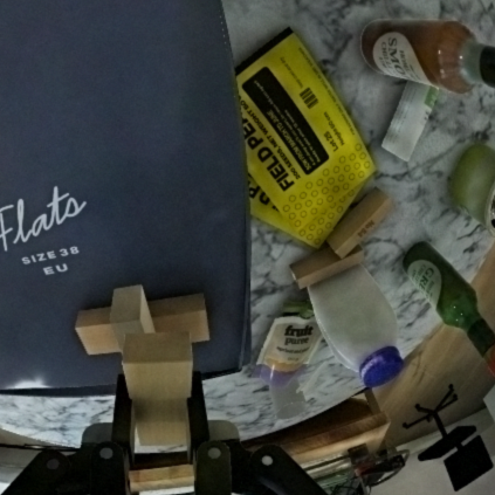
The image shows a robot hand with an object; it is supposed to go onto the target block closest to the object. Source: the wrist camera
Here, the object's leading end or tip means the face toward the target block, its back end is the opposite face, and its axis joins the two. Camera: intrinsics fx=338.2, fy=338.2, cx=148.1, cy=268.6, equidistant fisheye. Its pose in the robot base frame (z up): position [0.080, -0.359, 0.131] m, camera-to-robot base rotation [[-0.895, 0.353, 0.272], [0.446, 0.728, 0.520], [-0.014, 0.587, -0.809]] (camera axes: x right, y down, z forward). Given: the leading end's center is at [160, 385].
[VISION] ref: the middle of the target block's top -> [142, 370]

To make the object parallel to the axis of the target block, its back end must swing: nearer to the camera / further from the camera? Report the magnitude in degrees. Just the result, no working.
1° nearer
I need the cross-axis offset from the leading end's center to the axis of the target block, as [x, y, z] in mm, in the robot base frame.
[13.4, 6.8, 0.0]
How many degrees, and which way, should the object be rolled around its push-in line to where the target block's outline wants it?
8° counterclockwise.
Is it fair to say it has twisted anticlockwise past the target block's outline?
No
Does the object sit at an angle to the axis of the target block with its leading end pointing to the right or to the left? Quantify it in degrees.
0°
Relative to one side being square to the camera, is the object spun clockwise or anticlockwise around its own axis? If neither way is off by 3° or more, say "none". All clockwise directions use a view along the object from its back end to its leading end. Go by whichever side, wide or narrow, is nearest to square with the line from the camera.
none
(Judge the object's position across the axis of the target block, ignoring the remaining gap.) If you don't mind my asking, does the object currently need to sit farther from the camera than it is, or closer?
farther
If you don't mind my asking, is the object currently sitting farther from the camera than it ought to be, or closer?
closer
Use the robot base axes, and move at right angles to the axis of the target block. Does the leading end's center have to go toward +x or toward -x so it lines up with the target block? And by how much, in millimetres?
13.4 mm +x
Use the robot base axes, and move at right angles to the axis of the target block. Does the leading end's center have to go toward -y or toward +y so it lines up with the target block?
+y
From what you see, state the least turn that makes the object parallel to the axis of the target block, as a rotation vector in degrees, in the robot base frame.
[1, 0, 0]
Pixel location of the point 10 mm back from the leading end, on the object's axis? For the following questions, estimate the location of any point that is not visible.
[161, 404]
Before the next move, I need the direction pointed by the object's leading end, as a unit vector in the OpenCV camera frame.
[0.01, -0.60, 0.80]
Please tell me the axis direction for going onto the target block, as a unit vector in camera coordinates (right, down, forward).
[0.01, -0.59, 0.81]
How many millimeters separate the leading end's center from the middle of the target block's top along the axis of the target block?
17.8 mm
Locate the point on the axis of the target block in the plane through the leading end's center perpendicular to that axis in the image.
[141, 399]
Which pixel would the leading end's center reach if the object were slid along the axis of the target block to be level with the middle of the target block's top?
[160, 356]
